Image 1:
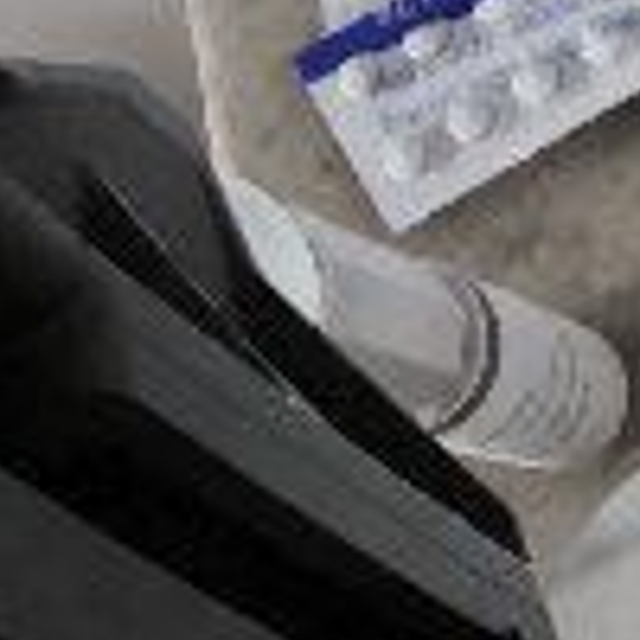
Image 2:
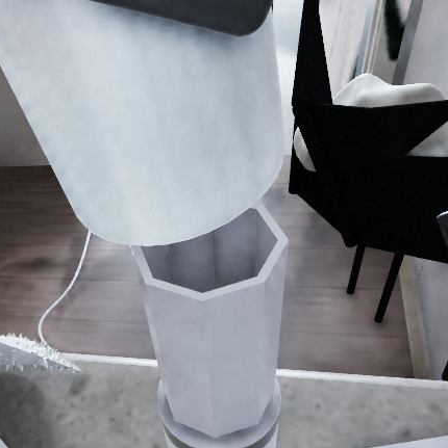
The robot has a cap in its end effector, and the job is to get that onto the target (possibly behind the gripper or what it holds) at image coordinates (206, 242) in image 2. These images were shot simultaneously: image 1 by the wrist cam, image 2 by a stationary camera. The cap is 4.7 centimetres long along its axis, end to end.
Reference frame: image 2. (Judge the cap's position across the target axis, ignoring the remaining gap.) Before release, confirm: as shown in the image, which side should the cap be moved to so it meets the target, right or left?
Right
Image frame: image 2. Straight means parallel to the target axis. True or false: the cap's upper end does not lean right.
true
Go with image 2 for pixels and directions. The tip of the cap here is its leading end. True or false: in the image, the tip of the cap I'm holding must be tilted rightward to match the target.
False
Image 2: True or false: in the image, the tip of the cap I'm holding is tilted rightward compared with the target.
True
